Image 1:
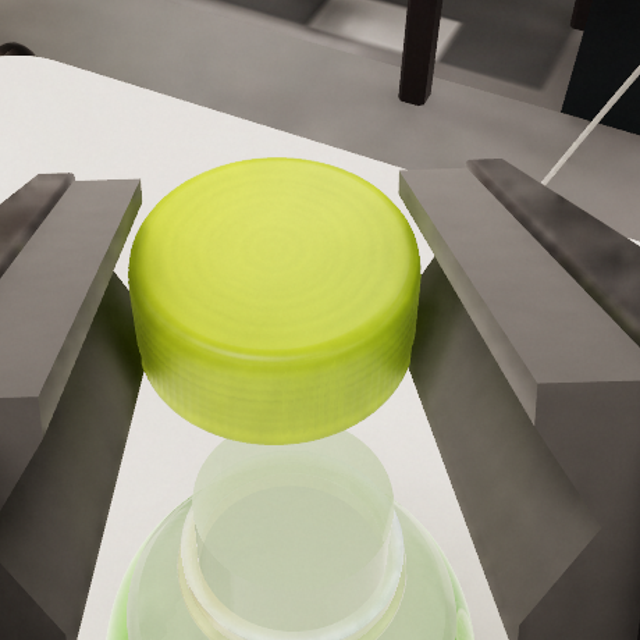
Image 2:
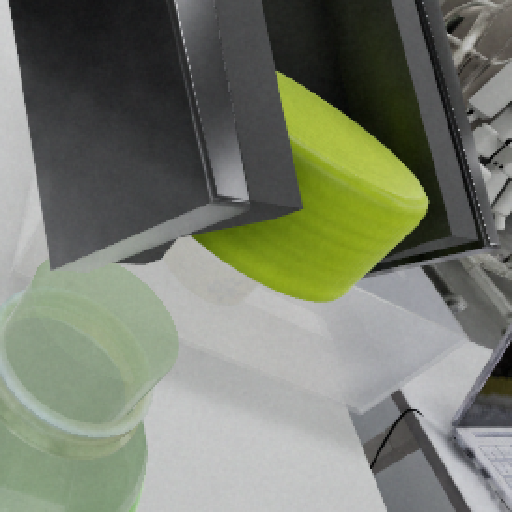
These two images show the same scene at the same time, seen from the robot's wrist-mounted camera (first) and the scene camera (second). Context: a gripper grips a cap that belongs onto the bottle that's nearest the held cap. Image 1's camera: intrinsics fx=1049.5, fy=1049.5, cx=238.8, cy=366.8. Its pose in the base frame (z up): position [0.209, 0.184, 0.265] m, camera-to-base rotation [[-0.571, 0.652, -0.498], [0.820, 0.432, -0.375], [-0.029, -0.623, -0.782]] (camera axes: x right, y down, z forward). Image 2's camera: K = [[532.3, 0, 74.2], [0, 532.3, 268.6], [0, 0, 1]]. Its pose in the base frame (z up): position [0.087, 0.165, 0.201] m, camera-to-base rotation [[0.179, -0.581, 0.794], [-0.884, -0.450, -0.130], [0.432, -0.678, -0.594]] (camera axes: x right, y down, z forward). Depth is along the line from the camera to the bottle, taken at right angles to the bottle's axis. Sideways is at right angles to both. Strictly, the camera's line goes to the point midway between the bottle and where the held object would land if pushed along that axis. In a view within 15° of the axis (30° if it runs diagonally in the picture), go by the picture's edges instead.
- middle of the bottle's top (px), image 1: (292, 498)
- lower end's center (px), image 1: (275, 330)
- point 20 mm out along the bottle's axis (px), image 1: (294, 405)
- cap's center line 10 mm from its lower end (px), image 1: (273, 268)
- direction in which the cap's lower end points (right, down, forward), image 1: [0.04, 0.61, 0.79]
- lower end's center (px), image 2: (241, 207)
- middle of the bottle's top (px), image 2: (108, 311)
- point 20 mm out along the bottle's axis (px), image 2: (178, 216)
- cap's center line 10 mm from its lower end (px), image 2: (297, 139)
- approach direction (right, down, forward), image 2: [-0.43, 0.68, 0.59]
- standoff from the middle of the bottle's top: 27 mm
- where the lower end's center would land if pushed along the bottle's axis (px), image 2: (132, 339)
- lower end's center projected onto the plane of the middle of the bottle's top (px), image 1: (275, 463)

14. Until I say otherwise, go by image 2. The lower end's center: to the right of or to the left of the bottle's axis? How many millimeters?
6 mm right

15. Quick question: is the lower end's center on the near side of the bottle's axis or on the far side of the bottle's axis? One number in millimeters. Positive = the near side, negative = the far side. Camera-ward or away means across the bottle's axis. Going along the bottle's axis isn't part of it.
2

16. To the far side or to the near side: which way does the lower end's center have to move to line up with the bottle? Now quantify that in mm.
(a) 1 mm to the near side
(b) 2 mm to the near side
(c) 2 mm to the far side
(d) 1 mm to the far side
c

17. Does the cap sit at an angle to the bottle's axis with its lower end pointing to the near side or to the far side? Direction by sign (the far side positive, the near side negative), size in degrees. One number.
-1

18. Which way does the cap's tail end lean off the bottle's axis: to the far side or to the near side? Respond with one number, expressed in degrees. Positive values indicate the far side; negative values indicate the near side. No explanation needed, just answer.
1
